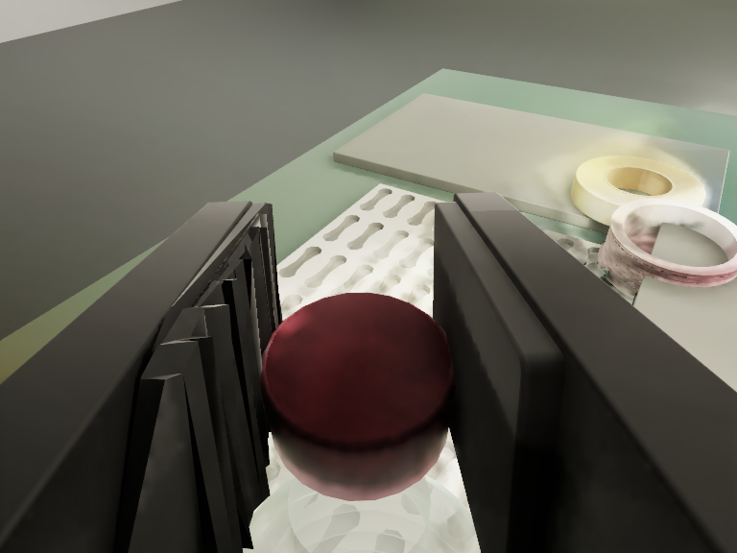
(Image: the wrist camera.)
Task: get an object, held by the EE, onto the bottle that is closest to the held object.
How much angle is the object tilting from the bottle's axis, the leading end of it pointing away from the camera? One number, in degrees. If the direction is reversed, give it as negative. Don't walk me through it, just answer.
6.0
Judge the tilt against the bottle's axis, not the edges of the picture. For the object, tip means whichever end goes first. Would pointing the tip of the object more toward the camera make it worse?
No
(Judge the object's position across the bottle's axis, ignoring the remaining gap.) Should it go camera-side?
Yes.
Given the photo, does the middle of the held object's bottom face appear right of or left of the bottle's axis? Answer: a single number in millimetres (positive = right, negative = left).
1
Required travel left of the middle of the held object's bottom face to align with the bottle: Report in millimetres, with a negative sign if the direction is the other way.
1
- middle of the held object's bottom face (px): (360, 417)
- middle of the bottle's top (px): (359, 496)
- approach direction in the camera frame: [0.01, 0.80, 0.61]
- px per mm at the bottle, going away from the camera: 6.0
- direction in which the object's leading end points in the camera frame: [0.01, 0.73, 0.69]
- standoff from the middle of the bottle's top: 14 mm
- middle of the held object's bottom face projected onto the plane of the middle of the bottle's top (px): (361, 473)
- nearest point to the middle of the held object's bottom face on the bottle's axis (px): (357, 441)
